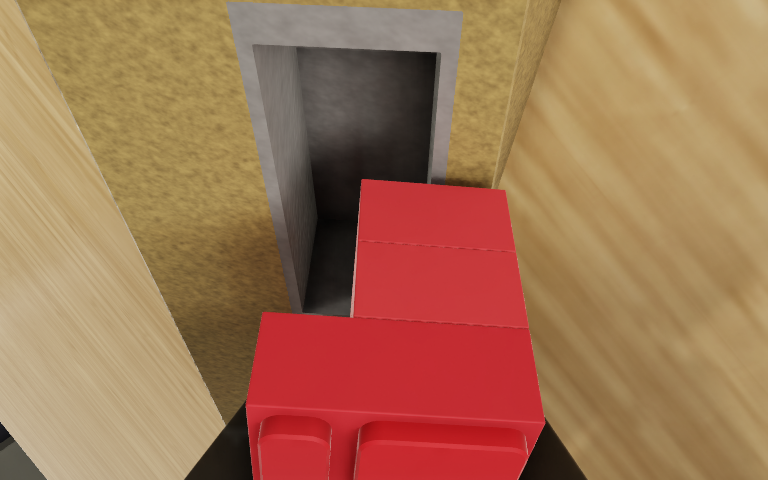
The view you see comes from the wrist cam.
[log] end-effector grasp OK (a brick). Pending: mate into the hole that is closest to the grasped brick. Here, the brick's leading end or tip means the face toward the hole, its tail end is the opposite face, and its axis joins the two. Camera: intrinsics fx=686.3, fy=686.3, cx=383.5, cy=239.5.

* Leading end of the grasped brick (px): (409, 321)
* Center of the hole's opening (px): (355, 214)
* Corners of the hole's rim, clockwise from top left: (251, 44), (441, 52), (419, 319), (302, 312)
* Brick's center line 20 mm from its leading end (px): (411, 460)
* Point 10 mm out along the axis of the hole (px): (346, 282)
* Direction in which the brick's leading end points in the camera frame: [0.01, -0.70, 0.71]
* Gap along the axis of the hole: 7 mm
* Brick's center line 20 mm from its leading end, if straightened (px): (401, 471)
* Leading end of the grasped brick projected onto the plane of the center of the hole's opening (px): (411, 279)
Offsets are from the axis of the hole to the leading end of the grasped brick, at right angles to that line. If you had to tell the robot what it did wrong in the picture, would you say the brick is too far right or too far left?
I'd say it's too far right.
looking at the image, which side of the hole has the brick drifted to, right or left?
right
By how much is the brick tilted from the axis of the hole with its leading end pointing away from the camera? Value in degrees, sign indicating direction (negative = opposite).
9
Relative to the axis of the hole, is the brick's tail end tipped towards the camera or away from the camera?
Towards
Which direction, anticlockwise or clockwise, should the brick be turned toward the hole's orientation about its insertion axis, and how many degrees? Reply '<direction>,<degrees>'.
anticlockwise,5
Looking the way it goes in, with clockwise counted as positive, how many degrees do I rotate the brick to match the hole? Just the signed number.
-5
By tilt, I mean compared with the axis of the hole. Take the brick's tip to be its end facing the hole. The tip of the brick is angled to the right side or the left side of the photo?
It is angled to the left side.
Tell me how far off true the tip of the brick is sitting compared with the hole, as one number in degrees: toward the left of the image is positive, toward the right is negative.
3°
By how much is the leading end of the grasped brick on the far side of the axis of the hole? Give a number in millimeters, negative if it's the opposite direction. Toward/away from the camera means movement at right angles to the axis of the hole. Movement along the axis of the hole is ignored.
13
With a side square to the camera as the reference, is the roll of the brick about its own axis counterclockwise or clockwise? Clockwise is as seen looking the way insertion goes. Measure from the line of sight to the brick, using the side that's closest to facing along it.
Clockwise
